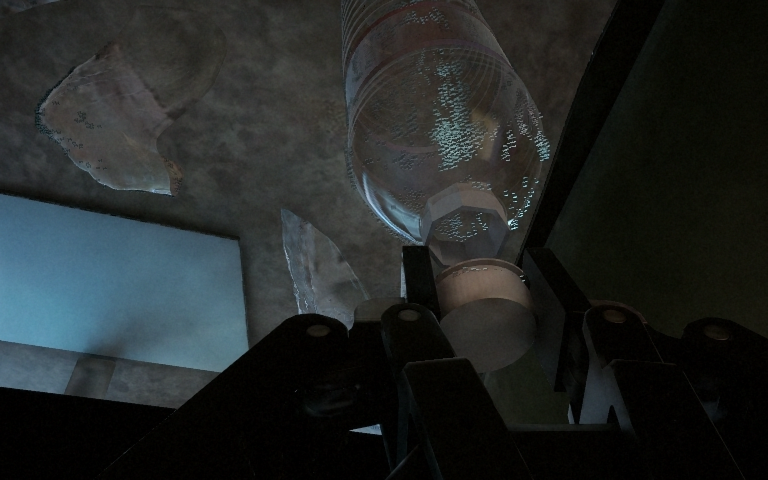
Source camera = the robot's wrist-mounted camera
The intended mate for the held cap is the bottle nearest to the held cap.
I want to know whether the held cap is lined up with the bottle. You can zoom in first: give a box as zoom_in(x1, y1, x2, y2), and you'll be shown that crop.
zoom_in(340, 140, 600, 400)
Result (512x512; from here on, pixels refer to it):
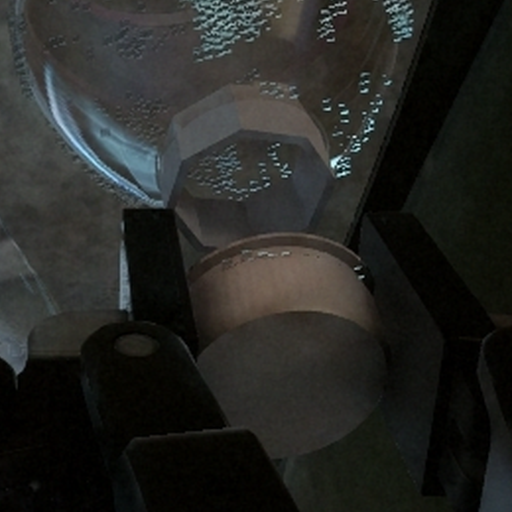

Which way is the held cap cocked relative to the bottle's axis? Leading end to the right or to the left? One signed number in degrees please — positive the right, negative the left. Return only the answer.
-1.9

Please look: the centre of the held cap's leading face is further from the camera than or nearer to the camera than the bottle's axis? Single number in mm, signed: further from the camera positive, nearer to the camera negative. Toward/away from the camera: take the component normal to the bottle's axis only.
+7.4

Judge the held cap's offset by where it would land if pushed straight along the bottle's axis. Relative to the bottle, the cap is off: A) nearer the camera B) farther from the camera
B

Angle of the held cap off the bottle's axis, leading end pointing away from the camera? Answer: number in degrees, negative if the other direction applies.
+3.5

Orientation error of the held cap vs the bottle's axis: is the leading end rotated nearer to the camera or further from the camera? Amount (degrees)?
3.5 degrees further

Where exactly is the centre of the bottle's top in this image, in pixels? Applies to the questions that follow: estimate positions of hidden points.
(250, 197)

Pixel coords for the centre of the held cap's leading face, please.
(267, 317)

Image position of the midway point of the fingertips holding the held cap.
(261, 276)

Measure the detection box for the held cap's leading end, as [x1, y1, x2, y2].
[157, 231, 377, 395]

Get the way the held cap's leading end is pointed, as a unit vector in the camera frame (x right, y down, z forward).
[-0.08, -0.59, 0.81]

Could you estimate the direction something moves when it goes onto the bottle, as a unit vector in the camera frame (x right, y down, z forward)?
[-0.07, -0.64, 0.77]

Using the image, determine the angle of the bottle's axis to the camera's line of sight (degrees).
41.4

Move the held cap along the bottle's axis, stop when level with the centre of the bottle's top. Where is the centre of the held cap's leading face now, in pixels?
(247, 236)
